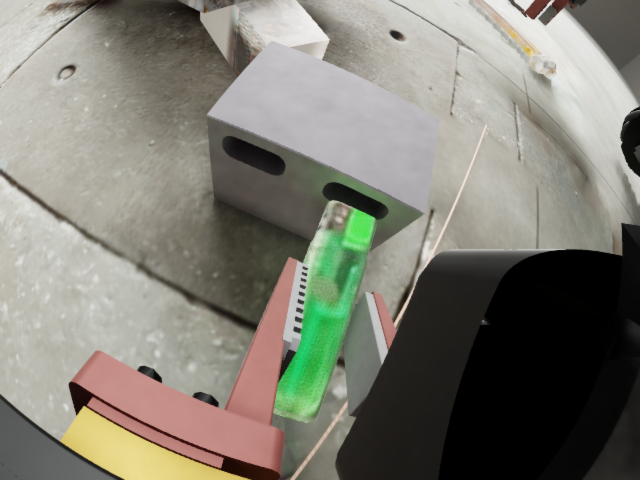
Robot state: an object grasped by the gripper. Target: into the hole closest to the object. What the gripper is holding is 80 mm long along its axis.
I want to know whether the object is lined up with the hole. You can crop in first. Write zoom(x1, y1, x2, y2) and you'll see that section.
zoom(270, 160, 540, 430)
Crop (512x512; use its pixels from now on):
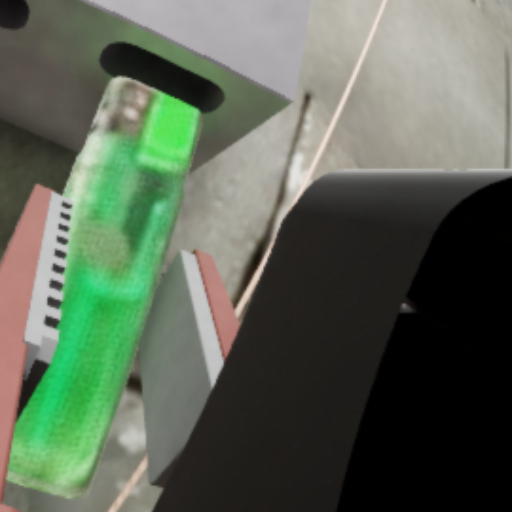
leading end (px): (155, 103)
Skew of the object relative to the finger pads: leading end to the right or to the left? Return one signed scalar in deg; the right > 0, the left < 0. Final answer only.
0
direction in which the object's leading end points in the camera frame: [0.32, -0.87, 0.38]
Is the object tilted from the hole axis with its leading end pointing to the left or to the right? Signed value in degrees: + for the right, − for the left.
-1
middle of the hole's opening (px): (161, 79)
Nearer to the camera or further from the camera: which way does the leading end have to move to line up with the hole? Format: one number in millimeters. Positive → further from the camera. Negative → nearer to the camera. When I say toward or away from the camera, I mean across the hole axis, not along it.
-9.4
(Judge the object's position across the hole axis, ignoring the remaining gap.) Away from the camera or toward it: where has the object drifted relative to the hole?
Away from it
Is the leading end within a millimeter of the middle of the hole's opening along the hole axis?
yes
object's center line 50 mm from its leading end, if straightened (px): (76, 329)
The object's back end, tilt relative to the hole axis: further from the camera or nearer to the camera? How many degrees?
0°
